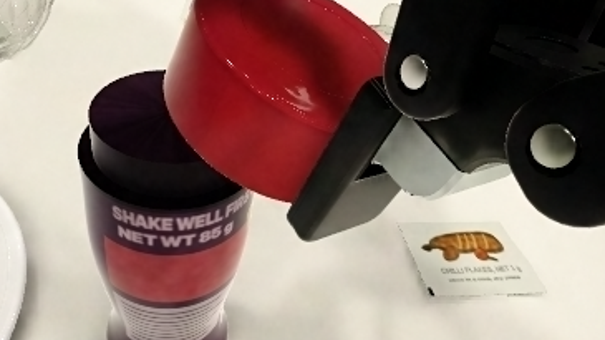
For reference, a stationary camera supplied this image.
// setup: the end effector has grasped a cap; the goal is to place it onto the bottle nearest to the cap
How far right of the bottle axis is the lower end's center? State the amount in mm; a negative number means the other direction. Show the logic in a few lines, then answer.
Lower end at [270, 116], bottle at [171, 111]
Gap along the axis ≈ 12.9 mm
Pushed straight on, it lands at [262, 161]
Its miss has a component of 94.9 px right
Scale that way ≈ 4.01 px/mm
Offset = 94.9 / 4.01 = 23.7 mm
So: 23.7
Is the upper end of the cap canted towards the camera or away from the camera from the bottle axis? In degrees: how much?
towards, 5°
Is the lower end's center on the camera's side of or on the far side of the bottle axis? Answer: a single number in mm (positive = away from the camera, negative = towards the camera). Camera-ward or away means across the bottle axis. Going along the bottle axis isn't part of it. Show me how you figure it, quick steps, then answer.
Lower end at [270, 116], bottle at [171, 111]
Gap along the axis ≈ 12.9 mm
Pushed straight on, it lands at [262, 161]
Its miss has a component of 40.6 px towards the camera
Scale that way ≈ 2.41 px/mm
Offset = 40.6 / 2.41 = 16.8 mm
So: -16.8
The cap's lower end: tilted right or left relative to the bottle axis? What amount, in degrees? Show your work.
Lower end at [270, 116]
20 mm back along its center line: [314, 43]
If it were straight, that would be at [285, 32]
The difference has a component of 30.1 px right
At about 5.07 px/mm, that's 30.1 / 5.07 = 5.9 mm
Its upper end leans asin(5.9 / 20) = 17° that way, so its lower end points left
So: left, 17°
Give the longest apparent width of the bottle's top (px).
165 px
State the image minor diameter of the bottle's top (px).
94 px
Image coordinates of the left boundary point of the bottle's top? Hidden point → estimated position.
[89, 103]
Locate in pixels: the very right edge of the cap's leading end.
[365, 150]
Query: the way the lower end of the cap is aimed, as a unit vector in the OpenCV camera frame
[-0.39, 0.61, 0.69]
